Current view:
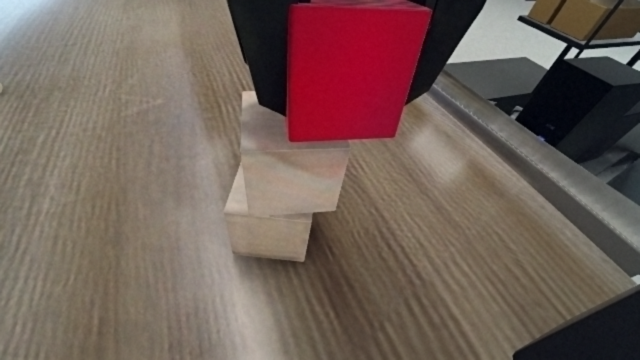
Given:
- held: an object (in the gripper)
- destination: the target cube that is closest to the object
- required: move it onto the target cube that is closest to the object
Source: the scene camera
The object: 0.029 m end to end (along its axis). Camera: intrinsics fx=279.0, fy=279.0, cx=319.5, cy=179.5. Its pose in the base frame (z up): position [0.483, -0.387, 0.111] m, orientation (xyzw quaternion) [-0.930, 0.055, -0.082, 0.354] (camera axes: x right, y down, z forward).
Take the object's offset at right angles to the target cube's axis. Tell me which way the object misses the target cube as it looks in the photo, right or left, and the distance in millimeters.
Right, 11.7 millimeters
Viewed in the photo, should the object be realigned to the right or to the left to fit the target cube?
Left
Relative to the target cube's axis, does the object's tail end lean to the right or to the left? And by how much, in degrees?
left, 3°
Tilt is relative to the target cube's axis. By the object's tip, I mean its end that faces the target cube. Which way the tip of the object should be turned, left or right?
It should be turned to the left.
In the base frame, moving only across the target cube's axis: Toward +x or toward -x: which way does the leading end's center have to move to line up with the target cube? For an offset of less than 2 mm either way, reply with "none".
-x
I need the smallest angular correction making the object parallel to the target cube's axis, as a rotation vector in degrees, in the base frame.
[7, 2, 0]
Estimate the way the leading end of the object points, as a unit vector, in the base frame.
[0.03, -0.12, -0.99]
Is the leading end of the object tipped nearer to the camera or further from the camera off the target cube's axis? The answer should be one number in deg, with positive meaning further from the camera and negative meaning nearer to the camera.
-7
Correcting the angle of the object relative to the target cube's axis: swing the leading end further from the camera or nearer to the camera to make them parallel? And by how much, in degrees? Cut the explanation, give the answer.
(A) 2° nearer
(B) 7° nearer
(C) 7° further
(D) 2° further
C
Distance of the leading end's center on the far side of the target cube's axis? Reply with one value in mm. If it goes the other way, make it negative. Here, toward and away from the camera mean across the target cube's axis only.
-0.1
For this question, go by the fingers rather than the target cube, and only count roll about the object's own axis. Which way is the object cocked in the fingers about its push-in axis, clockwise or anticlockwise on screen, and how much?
clockwise, 7°
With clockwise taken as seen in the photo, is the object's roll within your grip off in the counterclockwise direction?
No
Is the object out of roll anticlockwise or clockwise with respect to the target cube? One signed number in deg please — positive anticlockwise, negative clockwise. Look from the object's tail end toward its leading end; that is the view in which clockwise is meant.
1
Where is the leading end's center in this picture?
[332, 113]
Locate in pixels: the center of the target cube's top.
[292, 116]
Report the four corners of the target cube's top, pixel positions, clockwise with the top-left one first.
[241, 89], [332, 90], [352, 148], [239, 151]
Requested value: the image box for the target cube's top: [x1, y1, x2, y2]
[239, 89, 352, 151]
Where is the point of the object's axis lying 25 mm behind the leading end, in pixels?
[342, 16]
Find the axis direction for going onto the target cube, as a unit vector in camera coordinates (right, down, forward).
[-0.11, 0.67, 0.74]
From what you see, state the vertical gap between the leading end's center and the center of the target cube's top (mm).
2.9 mm
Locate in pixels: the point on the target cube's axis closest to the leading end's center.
[292, 108]
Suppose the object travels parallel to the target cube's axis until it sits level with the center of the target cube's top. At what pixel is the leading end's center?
[331, 121]
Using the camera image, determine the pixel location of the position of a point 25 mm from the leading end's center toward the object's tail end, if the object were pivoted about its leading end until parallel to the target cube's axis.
[348, 20]
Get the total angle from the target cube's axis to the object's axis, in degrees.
7°
